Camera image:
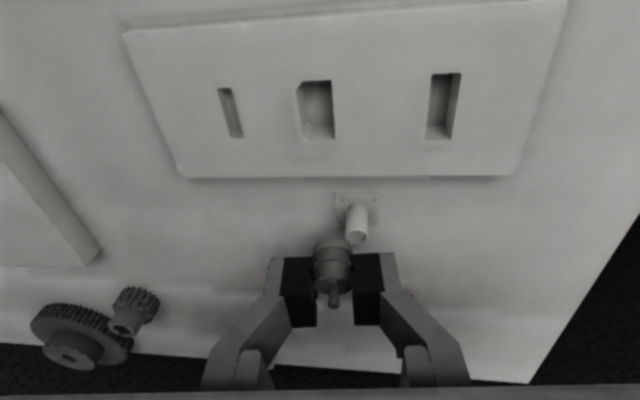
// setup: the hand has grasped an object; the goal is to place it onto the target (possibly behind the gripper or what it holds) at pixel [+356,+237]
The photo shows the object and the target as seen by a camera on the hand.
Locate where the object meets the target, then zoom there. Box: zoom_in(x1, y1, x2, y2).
zoom_in(270, 210, 410, 350)
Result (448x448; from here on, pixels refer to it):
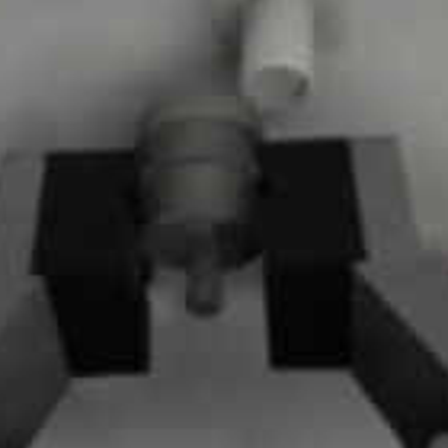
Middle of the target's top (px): [275, 87]
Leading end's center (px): [200, 125]
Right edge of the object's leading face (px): [264, 125]
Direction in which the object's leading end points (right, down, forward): [0.01, -0.74, 0.67]
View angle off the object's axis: 56°
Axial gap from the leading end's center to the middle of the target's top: 4 mm
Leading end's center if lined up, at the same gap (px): [274, 111]
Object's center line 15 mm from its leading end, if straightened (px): [186, 232]
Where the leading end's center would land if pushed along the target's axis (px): [203, 100]
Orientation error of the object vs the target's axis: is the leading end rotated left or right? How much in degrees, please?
7° left
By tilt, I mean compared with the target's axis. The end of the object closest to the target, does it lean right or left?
It leans left.
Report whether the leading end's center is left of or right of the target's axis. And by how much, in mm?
8 mm left
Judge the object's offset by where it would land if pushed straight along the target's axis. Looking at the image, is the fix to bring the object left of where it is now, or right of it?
The fix is to bring it right.
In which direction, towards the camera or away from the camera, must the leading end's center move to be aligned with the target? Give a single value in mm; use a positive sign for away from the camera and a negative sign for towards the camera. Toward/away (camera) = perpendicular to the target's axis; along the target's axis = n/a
-3
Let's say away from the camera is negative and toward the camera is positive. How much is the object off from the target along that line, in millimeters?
-3 mm
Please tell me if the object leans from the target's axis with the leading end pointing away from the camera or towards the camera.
Towards
